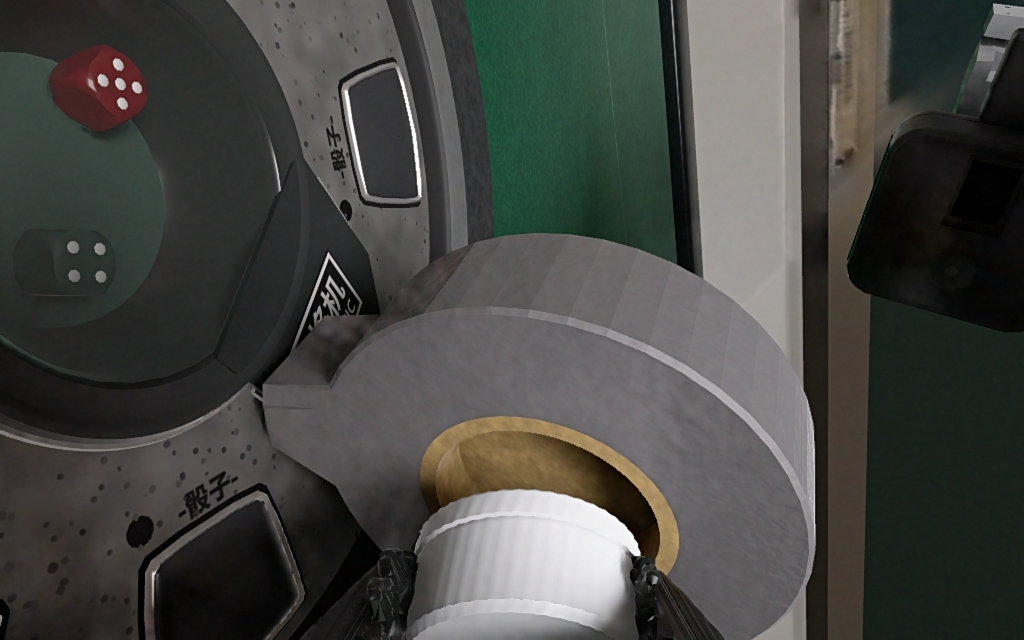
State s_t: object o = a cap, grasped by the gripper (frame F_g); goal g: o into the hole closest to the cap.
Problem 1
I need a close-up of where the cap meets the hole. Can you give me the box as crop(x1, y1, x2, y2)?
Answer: crop(340, 230, 750, 640)
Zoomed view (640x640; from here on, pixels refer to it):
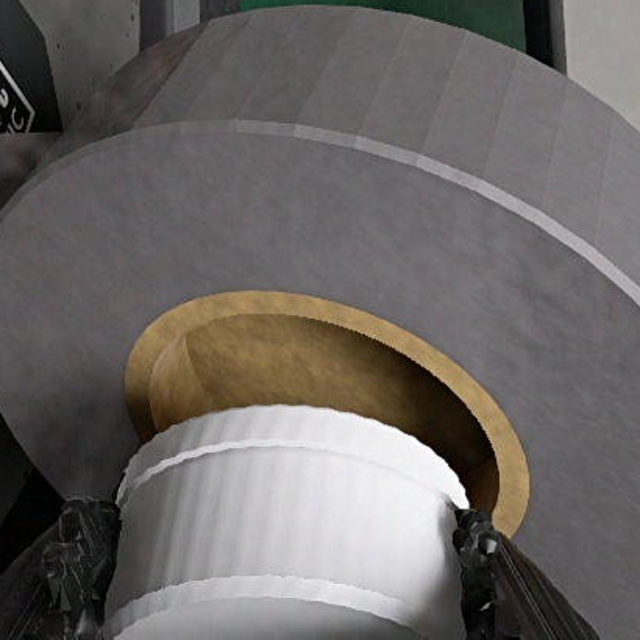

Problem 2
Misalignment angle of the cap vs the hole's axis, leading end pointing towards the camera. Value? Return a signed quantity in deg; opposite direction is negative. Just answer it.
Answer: 1.3

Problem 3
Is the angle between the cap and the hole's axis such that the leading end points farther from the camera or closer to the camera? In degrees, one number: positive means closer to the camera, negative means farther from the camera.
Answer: 1.3

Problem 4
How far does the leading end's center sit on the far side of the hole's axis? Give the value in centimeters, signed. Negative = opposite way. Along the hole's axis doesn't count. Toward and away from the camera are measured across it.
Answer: 0.0

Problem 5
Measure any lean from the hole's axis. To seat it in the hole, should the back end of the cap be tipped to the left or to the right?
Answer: left
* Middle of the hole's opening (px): [316, 447]
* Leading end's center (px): [292, 505]
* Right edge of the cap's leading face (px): [461, 531]
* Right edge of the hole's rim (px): [490, 518]
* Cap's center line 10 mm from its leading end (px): [286, 615]
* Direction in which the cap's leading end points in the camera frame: [0.07, -0.66, 0.75]
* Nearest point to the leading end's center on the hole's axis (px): [295, 505]
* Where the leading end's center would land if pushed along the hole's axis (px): [313, 448]
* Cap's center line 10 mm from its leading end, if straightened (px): [256, 605]
